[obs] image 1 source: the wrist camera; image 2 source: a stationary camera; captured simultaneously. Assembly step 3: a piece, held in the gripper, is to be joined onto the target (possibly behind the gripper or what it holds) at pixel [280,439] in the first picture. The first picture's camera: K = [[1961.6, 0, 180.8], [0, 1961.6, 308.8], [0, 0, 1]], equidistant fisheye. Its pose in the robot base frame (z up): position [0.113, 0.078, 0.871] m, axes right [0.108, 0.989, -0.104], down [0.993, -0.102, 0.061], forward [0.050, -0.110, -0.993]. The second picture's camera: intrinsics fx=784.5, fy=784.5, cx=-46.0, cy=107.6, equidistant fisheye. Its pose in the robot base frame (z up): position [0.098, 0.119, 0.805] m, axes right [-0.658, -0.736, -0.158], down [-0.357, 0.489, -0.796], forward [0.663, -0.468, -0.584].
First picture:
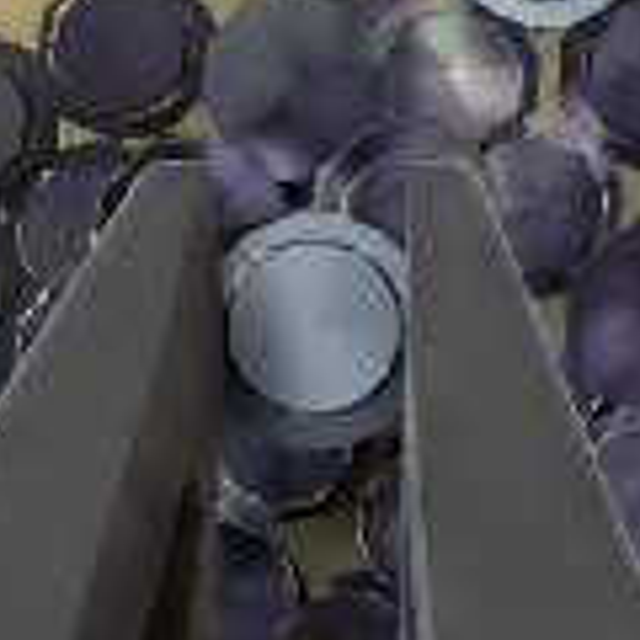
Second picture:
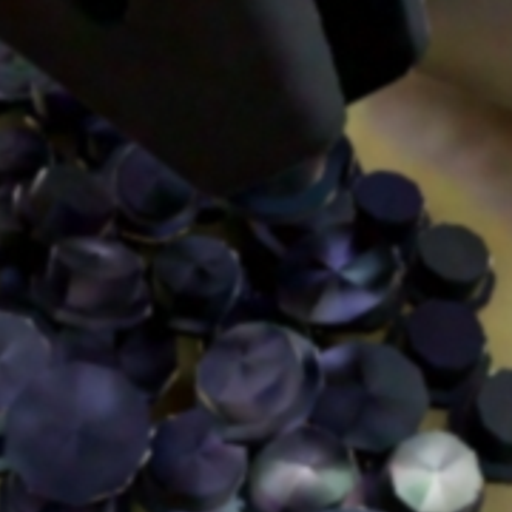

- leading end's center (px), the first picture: (316, 332)
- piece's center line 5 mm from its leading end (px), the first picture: (313, 327)
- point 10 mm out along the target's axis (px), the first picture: (272, 459)
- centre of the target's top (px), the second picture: (197, 263)
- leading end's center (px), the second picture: (263, 163)
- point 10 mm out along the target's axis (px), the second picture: (202, 197)
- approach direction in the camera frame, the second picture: [0.16, 0.80, 0.58]
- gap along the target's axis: 22 mm
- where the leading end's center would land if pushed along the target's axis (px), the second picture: (239, 323)
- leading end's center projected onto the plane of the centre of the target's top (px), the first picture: (328, 308)

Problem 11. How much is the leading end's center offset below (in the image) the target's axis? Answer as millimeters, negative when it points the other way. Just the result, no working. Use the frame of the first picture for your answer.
-9

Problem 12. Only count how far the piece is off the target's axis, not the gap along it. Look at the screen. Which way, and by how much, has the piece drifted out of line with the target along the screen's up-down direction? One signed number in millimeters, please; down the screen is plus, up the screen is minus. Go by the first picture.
-9 mm

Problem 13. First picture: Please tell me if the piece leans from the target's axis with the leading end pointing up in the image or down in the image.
down

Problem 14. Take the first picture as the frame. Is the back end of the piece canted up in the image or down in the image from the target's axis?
up

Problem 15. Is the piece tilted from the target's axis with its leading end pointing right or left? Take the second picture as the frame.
left

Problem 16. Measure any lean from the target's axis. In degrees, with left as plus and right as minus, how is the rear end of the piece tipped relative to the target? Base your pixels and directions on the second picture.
-6°

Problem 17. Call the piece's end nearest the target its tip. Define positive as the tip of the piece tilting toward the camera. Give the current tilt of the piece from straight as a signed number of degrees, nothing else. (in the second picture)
-4

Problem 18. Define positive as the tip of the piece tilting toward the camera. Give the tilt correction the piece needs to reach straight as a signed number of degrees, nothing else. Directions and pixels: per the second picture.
4
